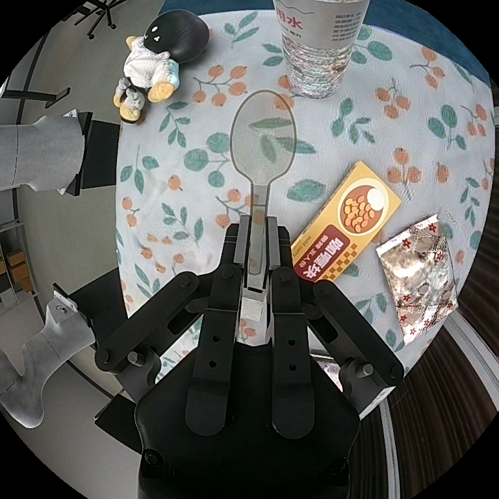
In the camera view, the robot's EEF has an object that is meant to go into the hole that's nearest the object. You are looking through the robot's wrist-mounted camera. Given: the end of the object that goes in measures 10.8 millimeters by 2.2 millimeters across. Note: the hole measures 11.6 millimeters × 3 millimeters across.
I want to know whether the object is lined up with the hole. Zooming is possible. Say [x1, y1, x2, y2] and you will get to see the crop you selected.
[200, 230, 300, 330]
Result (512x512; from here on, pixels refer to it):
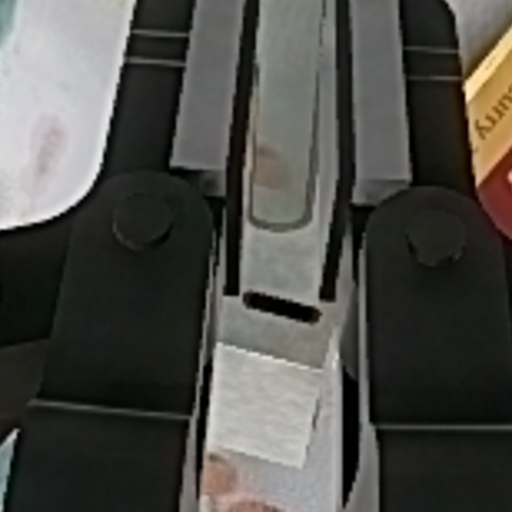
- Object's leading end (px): (277, 229)
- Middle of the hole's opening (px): (281, 307)
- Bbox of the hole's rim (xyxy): [249, 294, 314, 320]
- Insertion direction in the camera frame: [-0.03, 0.64, 0.77]
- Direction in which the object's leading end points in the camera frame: [-0.02, 0.62, 0.79]
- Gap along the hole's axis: 22.3 mm
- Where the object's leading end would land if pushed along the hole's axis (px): (270, 297)
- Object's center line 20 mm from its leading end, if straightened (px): (283, 155)
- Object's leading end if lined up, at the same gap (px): (288, 240)
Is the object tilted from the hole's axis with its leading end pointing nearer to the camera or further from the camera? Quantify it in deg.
1° further
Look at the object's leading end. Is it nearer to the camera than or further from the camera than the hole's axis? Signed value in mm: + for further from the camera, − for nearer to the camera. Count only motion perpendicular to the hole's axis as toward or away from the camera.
1.8
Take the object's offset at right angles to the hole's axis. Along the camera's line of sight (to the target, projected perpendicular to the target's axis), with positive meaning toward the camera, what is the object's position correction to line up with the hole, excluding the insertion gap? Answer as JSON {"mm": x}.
{"mm": 1.8}
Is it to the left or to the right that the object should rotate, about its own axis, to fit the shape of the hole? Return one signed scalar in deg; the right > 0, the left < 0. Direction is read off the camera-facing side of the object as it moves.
-13
